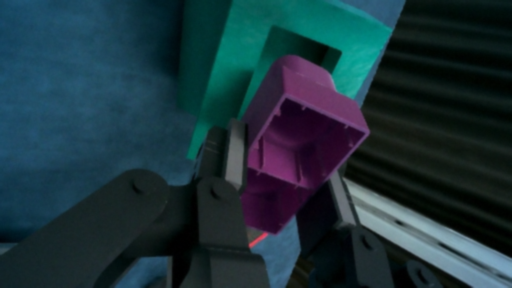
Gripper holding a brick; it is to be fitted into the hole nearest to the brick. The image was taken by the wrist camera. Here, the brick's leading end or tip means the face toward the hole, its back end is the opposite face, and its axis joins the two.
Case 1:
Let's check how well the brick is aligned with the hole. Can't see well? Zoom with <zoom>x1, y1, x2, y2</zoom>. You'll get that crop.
<zoom>130, 0, 370, 240</zoom>
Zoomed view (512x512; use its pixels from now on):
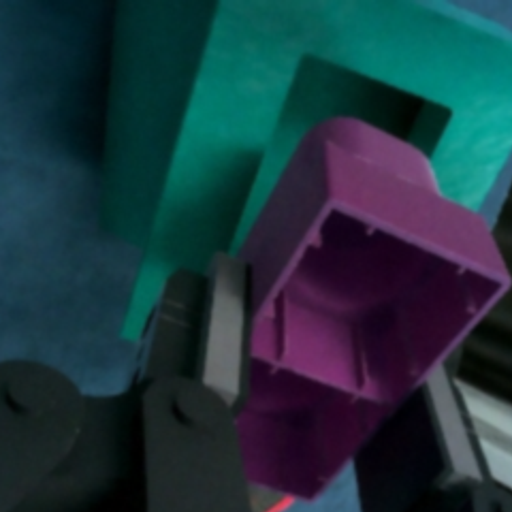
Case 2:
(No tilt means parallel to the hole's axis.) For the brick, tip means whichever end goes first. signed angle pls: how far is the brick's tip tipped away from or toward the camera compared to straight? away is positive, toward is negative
-7°
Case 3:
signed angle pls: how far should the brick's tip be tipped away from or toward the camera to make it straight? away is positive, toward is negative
+7°
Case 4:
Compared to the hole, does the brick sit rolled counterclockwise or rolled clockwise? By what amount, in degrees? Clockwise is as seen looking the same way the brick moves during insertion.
clockwise, 6°
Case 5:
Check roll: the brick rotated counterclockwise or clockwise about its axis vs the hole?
clockwise
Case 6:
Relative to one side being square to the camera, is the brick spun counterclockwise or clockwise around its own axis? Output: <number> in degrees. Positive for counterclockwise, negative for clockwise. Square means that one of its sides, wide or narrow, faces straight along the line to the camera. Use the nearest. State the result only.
-31
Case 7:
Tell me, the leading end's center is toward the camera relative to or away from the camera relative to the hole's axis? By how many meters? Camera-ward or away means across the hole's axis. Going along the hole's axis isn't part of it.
away, 0.0019 m
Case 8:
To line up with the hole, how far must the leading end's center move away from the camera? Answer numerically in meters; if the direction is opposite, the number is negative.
-0.0019
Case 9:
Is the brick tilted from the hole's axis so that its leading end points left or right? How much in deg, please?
right, 1°
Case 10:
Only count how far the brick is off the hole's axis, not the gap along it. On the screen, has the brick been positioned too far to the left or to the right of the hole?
It has been positioned too far to the left.
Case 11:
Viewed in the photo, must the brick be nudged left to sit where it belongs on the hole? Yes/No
No
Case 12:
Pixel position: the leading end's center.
(311, 251)
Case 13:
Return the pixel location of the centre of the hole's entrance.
(319, 219)
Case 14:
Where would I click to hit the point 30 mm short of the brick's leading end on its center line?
(317, 348)
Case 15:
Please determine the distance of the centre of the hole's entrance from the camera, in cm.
15.3 cm
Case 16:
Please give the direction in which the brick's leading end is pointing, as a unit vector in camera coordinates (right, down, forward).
[0.02, -0.63, 0.78]
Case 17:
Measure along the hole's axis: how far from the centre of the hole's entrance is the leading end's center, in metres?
0.0114 m
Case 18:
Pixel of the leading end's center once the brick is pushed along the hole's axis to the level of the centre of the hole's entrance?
(309, 228)
